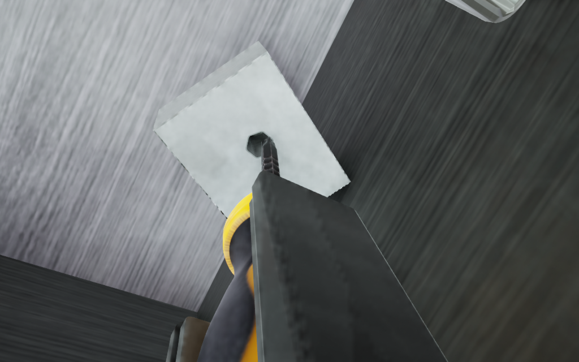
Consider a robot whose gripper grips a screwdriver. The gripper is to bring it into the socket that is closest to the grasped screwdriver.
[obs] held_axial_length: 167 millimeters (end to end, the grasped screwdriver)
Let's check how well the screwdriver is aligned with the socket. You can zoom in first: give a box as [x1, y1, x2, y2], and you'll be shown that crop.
[200, 70, 300, 170]
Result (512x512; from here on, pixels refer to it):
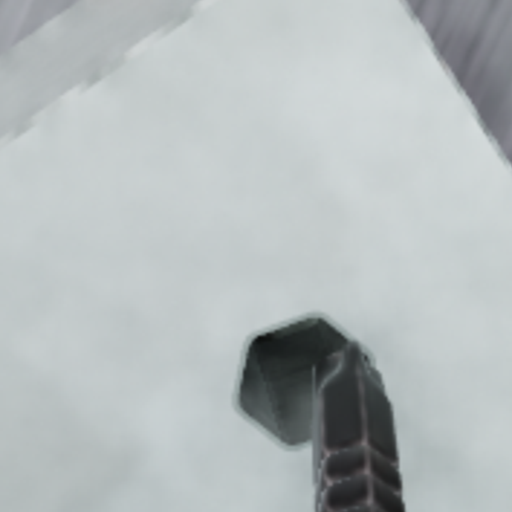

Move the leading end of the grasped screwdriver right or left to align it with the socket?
left

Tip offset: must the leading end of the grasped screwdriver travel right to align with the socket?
no

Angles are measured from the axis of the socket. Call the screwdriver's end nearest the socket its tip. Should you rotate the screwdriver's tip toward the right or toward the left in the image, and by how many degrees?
Toward the left, 5.7°

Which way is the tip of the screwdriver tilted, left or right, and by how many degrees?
Right, 5.7 degrees

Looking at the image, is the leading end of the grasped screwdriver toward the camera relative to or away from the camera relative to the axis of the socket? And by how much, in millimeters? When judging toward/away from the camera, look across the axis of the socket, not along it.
toward, 6.1 mm

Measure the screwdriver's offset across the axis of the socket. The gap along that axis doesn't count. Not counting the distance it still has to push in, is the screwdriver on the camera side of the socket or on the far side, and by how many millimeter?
On the camera side, 6.1 mm.

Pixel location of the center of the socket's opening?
(304, 382)

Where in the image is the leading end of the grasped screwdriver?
(346, 353)

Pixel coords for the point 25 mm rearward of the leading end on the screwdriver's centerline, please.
(357, 475)

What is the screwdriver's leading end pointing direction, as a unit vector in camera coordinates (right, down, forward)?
[-0.07, -0.41, 0.91]

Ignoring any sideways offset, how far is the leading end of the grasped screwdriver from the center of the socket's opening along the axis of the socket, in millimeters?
13.9 mm

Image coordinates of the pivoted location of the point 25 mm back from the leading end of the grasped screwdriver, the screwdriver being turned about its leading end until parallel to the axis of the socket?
(394, 470)

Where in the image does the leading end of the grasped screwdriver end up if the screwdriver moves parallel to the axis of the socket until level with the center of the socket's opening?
(325, 300)
